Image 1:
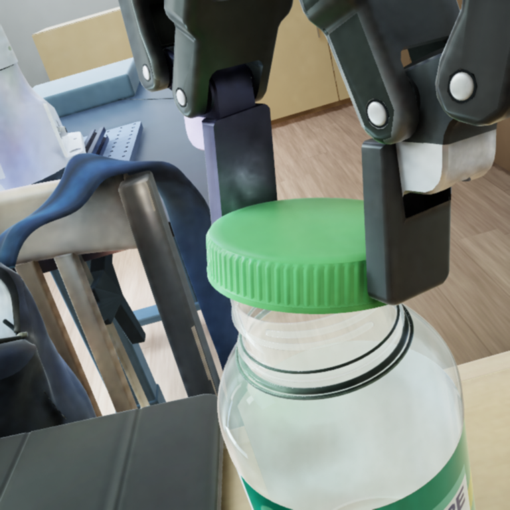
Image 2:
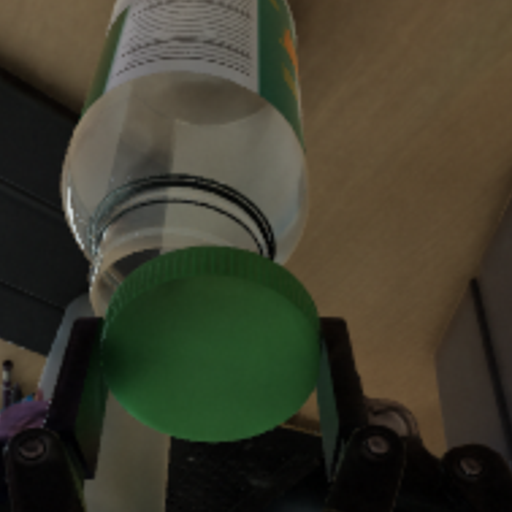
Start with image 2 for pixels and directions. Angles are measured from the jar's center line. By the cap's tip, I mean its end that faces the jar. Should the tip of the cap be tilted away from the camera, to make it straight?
No

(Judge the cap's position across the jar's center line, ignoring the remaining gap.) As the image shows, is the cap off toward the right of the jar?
Yes

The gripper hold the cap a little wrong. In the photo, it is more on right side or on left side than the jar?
Right side

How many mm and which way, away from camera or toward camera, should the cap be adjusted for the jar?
2.8 mm toward the camera.

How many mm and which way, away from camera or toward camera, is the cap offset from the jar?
2.8 mm away from the camera.
